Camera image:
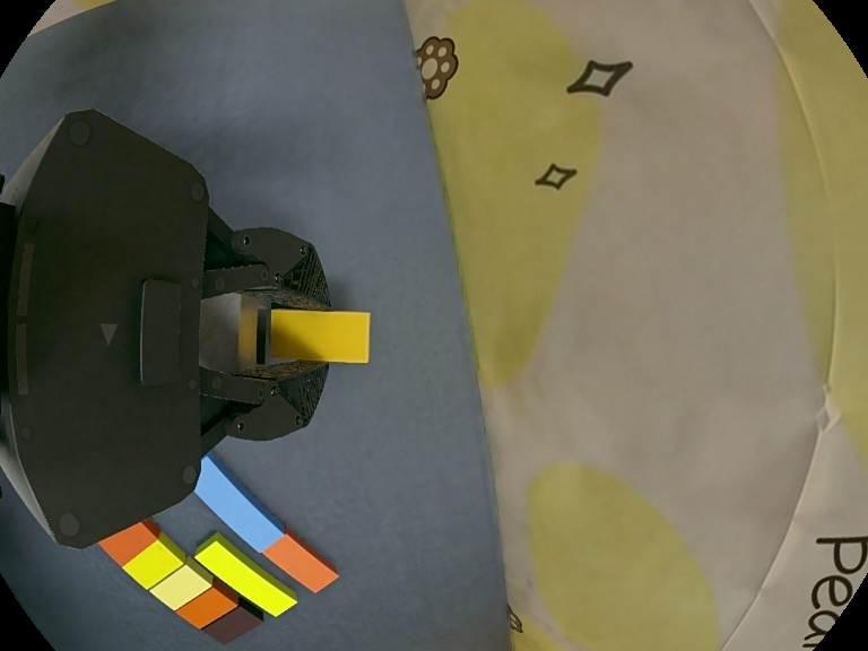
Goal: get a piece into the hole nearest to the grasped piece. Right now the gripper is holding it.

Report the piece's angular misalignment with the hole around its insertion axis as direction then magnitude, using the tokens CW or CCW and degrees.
CCW 5

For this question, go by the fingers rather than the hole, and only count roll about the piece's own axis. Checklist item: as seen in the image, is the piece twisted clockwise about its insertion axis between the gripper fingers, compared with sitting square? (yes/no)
No

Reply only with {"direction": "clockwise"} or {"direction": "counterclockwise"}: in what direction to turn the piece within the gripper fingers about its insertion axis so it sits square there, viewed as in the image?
{"direction": "clockwise"}

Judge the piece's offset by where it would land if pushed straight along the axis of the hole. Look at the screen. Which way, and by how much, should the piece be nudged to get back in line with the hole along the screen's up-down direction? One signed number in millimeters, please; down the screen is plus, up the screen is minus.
+3 mm

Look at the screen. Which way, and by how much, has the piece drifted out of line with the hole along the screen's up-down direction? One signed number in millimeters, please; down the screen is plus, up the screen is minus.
-3 mm

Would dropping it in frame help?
Yes

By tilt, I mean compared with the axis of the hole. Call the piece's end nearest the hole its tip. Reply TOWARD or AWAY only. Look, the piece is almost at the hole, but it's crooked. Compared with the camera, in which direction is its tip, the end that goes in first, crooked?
AWAY

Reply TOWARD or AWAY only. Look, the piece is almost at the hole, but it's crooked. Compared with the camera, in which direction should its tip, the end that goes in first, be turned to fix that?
TOWARD

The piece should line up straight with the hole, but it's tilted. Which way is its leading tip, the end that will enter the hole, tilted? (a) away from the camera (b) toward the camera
a
